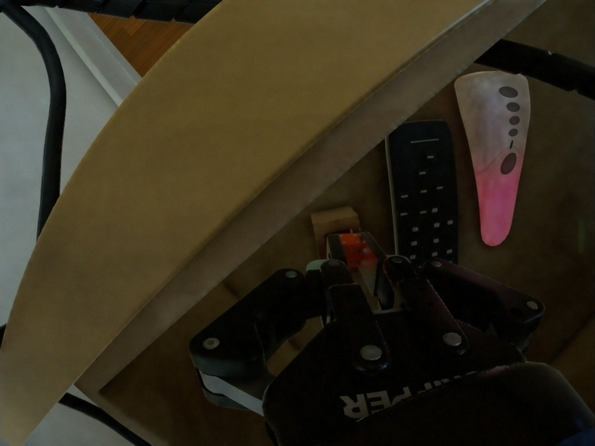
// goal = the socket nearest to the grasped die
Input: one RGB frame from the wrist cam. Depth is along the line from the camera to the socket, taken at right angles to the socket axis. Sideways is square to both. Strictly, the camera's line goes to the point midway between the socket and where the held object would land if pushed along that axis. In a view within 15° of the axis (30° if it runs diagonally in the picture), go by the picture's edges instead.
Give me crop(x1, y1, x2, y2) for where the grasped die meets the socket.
crop(300, 200, 400, 300)
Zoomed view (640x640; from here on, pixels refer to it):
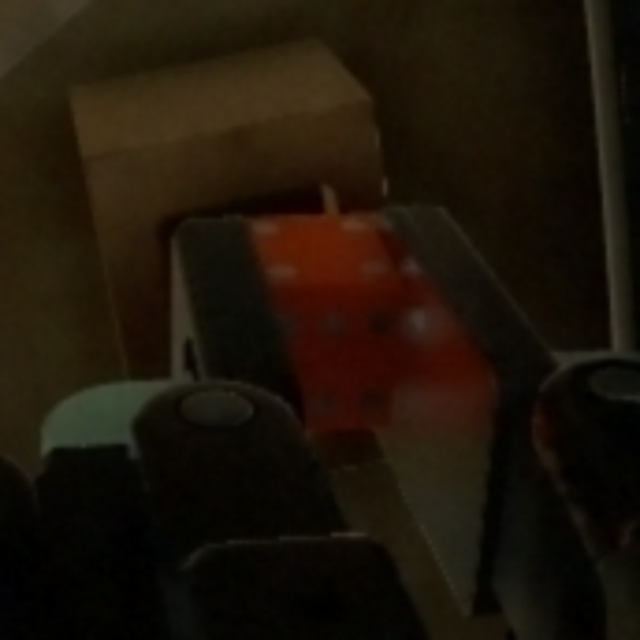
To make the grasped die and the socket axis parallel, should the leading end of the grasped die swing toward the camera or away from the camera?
Away
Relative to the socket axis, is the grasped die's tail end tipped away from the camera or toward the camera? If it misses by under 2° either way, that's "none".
Away
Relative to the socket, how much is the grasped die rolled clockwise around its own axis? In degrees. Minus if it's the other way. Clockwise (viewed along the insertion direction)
+11
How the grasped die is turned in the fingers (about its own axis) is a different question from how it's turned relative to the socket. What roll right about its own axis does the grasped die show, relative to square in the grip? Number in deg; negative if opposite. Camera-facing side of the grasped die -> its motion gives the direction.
+1
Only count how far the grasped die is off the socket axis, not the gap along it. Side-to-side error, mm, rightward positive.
3.5 mm
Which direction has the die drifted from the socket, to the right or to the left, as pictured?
It has drifted to the right.
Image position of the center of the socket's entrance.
(258, 284)
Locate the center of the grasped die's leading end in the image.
(297, 281)
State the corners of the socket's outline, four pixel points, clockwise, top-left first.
(152, 217), (333, 180), (359, 348), (184, 384)
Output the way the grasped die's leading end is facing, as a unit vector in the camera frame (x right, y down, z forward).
[-0.04, -0.41, 0.91]
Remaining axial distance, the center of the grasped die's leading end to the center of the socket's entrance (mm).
3.7 mm
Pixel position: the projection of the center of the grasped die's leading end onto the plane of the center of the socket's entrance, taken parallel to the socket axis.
(291, 269)
